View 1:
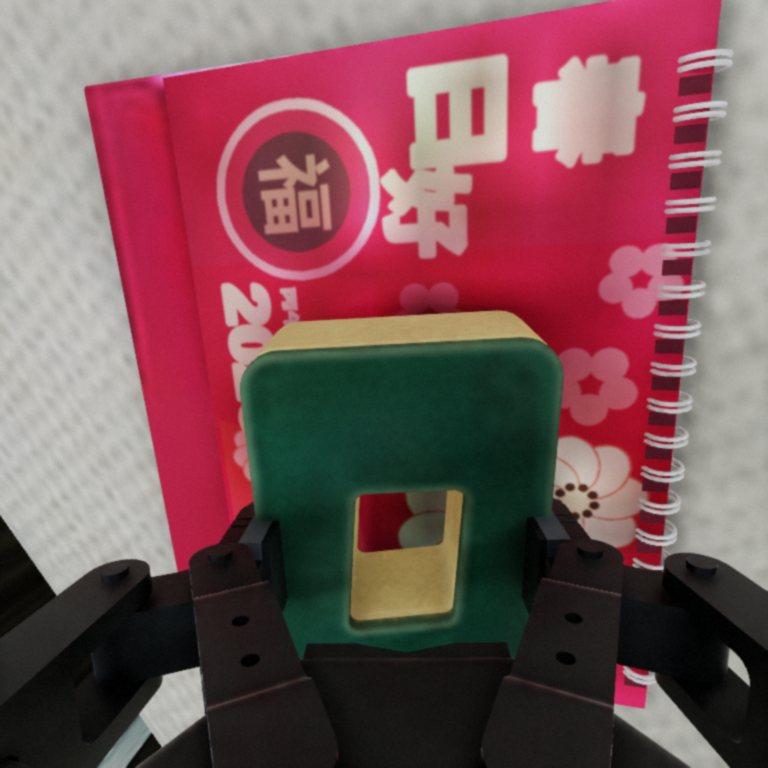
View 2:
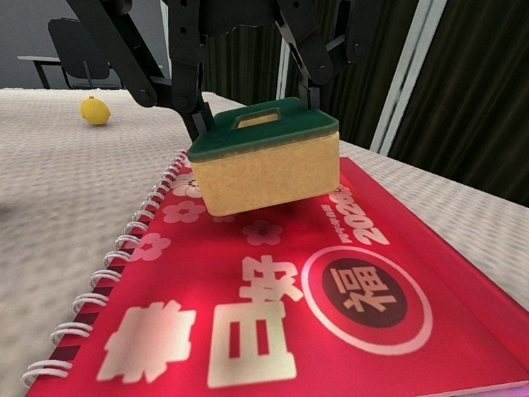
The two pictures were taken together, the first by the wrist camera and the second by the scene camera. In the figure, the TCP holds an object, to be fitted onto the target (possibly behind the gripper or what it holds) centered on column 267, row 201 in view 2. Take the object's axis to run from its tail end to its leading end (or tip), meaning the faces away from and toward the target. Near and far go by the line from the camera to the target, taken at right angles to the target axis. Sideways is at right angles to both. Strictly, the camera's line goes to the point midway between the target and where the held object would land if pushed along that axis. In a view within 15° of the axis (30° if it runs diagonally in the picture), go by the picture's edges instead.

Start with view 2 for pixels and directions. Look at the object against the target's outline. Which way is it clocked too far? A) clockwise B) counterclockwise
A
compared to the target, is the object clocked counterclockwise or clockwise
clockwise
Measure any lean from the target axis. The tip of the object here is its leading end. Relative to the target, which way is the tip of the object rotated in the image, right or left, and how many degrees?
Right, 14 degrees
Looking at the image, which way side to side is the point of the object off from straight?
Right
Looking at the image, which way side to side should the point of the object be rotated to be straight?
Left
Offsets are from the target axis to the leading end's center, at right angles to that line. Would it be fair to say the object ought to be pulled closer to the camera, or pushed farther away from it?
pulled
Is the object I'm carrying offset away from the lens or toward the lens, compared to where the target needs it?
It's offset away from the lens.
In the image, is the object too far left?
Yes
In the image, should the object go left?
No
